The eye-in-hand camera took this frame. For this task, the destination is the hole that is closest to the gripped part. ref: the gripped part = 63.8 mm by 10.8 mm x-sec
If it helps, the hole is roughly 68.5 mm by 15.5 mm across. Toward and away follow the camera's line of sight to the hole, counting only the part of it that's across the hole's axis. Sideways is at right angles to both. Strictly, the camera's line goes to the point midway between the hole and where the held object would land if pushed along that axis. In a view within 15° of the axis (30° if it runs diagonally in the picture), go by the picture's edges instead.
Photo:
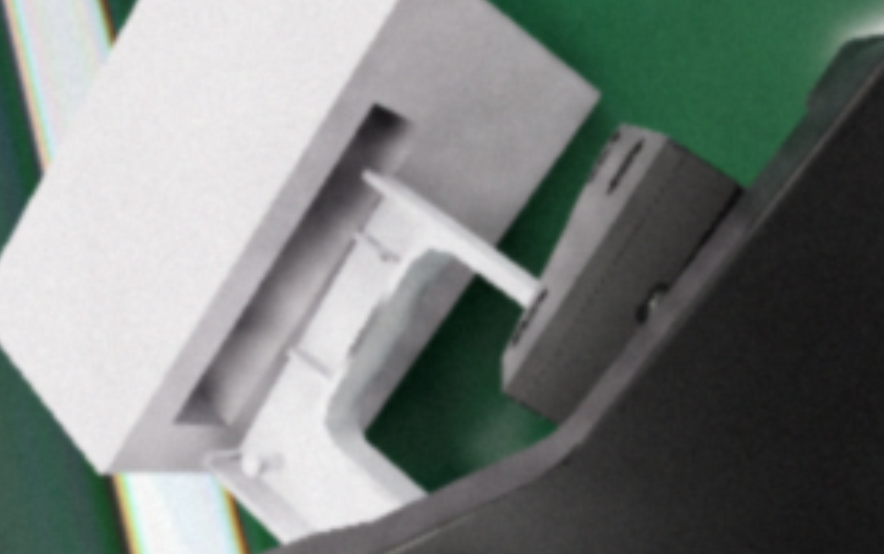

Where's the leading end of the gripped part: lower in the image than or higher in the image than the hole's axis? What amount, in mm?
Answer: lower, 5.9 mm
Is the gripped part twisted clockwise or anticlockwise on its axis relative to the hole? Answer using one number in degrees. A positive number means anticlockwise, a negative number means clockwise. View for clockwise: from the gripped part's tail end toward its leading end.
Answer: +1
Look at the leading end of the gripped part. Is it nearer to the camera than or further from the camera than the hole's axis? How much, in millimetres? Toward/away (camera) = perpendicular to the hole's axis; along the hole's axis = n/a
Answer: further, 7.1 mm
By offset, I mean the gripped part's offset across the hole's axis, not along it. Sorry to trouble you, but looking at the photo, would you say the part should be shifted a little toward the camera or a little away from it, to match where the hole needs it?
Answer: toward
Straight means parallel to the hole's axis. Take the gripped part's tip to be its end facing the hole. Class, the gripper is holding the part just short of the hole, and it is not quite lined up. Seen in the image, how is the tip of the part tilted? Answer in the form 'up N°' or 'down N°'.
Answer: down 5°
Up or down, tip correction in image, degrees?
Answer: Up 5°
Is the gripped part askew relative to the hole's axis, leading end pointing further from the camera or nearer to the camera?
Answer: nearer
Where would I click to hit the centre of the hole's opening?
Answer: (295, 278)
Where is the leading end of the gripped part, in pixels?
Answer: (296, 325)
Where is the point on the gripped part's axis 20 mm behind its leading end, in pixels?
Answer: (372, 388)
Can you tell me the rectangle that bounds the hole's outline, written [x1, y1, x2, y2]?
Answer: [171, 101, 424, 426]
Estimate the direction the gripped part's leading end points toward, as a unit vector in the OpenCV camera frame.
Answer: [-0.72, -0.59, 0.37]
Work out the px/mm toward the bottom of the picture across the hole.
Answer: 5.6
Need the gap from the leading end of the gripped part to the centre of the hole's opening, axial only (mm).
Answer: 2.5 mm
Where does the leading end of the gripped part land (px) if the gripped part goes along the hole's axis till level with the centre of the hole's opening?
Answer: (288, 317)
